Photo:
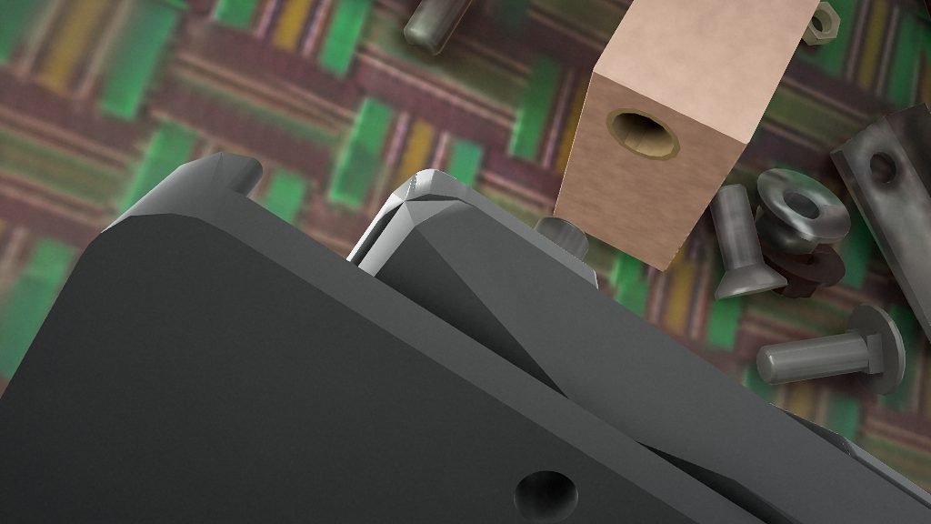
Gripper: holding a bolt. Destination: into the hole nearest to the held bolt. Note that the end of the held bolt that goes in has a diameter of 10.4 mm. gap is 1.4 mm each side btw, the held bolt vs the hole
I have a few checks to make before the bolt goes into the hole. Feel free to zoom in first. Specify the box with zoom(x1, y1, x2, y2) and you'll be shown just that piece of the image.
zoom(490, 0, 780, 290)
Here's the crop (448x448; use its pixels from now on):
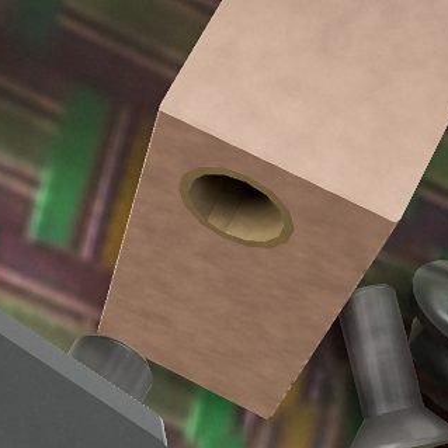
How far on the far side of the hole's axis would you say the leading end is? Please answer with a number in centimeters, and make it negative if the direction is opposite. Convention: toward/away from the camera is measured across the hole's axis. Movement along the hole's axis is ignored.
-0.74
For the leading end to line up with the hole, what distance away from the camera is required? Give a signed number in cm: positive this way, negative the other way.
0.74
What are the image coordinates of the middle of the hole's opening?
[235, 208]
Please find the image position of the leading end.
[118, 354]
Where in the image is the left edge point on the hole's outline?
[189, 184]
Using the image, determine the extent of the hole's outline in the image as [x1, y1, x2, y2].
[188, 174, 283, 241]
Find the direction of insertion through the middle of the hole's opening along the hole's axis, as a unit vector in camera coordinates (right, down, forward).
[0.49, -0.81, 0.32]
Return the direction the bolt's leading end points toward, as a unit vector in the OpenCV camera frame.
[0.49, -0.81, 0.32]
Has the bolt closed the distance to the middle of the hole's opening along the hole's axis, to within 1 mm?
no
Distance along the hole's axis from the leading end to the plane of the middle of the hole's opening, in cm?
2.91 cm
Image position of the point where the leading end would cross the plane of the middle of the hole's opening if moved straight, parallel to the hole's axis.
[223, 166]
